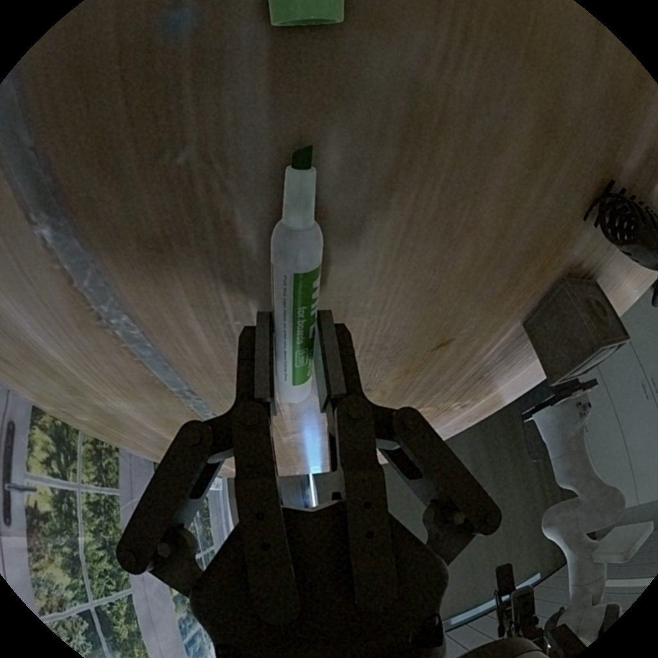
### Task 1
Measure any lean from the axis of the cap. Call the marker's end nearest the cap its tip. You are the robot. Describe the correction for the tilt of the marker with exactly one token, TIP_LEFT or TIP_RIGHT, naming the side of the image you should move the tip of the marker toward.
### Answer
TIP_LEFT

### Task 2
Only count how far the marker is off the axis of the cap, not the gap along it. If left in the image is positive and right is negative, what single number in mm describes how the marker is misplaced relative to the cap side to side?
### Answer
+2 mm

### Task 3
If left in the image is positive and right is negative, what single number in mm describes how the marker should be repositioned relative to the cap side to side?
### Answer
-2 mm

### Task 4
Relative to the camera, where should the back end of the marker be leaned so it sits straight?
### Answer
Away from the camera

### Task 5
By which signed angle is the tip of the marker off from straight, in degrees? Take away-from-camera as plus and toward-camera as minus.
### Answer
+8°

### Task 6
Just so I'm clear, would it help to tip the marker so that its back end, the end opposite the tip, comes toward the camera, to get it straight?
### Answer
No
